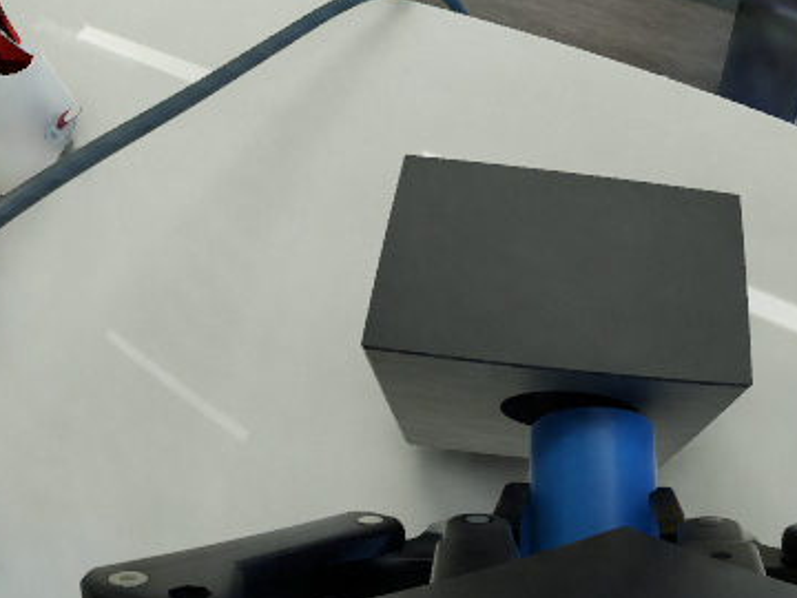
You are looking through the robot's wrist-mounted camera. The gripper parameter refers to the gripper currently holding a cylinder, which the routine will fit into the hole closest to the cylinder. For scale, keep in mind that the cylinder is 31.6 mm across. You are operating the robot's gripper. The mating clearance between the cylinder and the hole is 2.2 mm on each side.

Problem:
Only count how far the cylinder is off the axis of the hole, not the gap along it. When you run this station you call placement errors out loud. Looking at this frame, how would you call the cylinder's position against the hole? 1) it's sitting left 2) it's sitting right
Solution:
2

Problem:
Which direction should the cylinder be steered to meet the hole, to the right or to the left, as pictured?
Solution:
It should be steered to the left.

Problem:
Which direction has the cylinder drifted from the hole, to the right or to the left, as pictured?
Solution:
It has drifted to the right.

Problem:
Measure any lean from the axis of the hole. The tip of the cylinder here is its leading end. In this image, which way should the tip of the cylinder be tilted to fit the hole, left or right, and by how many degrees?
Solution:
Right, 3.3 degrees

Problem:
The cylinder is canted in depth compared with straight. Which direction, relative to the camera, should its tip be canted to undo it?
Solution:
Toward the camera
